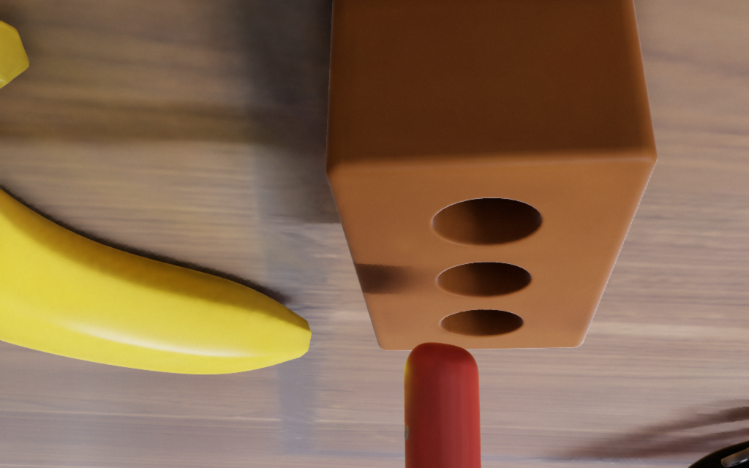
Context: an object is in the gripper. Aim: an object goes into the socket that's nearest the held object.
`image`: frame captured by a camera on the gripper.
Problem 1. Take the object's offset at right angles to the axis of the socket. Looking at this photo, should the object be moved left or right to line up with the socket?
It should be moved right.

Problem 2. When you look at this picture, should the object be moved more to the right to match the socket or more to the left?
right

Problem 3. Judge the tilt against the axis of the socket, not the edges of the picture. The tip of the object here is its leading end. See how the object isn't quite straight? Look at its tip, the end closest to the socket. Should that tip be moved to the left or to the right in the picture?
Left

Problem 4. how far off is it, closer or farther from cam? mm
closer, 2 mm
